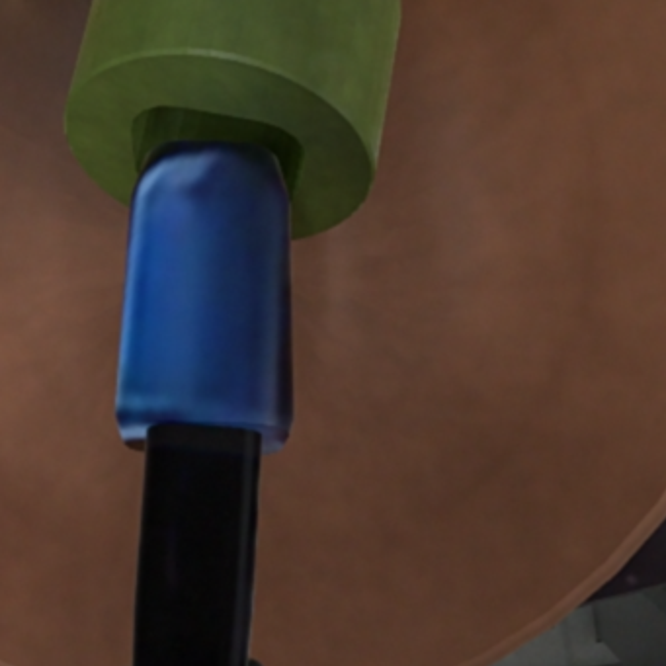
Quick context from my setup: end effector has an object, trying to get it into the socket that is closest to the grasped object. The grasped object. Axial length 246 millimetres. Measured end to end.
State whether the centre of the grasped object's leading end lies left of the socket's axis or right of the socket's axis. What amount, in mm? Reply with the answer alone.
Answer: 0.8 mm left
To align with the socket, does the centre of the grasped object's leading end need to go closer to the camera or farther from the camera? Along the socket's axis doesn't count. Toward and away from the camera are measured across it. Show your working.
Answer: Leading end at (210, 167), socket at (216, 165)
Gap along the axis ≈ 4.7 mm
Pushed straight in, it lands at (216, 141)
Its miss has a component of 23.6 px closer to the camera
Scale that way ≈ 3.61 px/mm
Offset = 23.6 / 3.61 = 6.5 mm
Answer: Farther
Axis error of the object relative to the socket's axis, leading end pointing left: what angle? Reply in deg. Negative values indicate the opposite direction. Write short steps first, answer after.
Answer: Leading end at (210, 167)
50 mm back along its center line: (202, 485)
If it were straight, that would be at (144, 478)
The difference has a component of 58.4 px right
At about 7.0 px/mm, that's 58.4 / 7.0 = 8.3 mm
Its rear end leans asin(8.3 / 50) = 10° that way, so its leading end points left
Answer: 10
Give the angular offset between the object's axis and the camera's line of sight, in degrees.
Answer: 59
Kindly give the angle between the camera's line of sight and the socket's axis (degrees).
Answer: 58
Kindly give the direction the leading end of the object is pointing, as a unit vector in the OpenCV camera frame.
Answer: [0.03, -0.98, 0.19]
